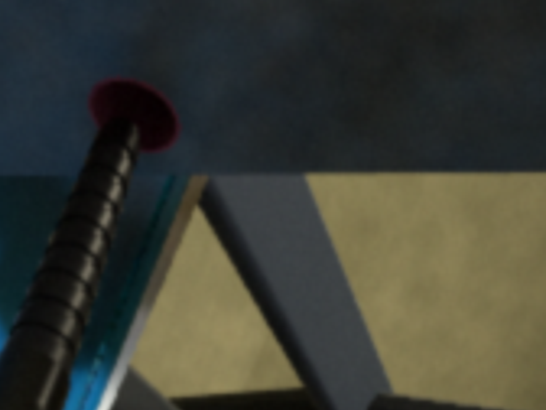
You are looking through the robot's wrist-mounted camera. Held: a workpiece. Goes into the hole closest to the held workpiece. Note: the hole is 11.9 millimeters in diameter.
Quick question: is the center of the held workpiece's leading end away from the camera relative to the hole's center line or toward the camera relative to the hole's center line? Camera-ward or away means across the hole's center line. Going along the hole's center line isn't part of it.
Away

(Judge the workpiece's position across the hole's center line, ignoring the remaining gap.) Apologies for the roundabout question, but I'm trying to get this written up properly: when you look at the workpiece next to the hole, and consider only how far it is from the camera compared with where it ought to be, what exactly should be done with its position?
Move it closer to the camera

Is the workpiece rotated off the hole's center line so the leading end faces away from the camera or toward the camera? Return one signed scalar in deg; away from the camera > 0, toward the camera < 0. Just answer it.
15

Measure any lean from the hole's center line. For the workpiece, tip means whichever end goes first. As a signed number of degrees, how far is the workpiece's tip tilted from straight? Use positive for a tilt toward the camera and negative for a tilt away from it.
-15°
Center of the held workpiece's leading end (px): (121,134)
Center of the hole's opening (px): (133,117)
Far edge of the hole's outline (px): (123,144)
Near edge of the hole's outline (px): (145,86)
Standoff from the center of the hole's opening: 1.2 mm
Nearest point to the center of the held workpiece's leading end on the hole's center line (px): (129,127)
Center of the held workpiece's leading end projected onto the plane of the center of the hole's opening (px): (125,124)
